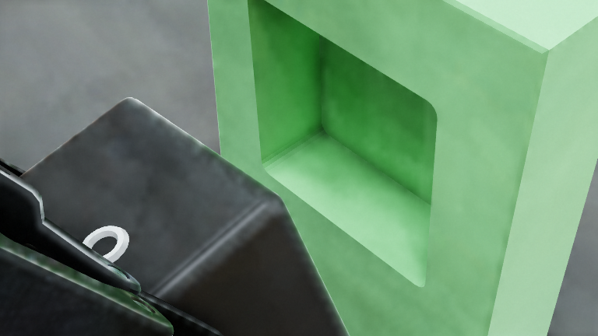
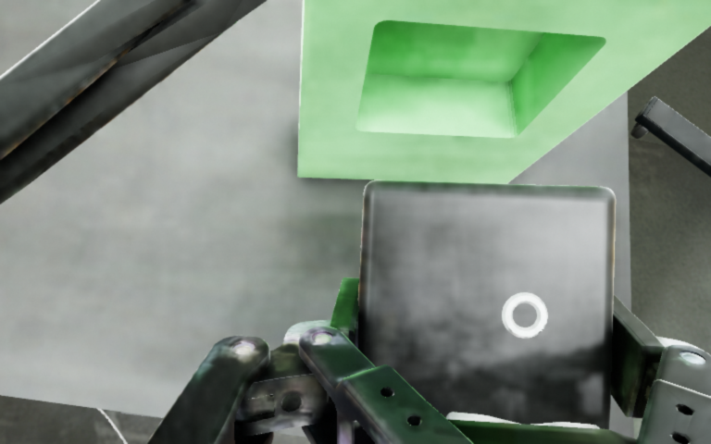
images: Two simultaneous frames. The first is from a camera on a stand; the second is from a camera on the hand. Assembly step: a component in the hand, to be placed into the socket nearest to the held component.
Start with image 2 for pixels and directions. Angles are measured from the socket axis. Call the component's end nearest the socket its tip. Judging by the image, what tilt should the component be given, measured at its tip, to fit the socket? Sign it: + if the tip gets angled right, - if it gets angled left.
-6°
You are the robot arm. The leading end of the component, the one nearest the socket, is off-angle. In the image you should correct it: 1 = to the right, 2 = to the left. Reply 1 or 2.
2
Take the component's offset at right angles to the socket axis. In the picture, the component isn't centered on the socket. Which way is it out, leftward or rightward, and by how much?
Rightward, 1.1 mm
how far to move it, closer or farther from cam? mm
closer, 6.1 mm
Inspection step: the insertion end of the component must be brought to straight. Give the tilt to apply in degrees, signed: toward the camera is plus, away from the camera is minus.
-11°
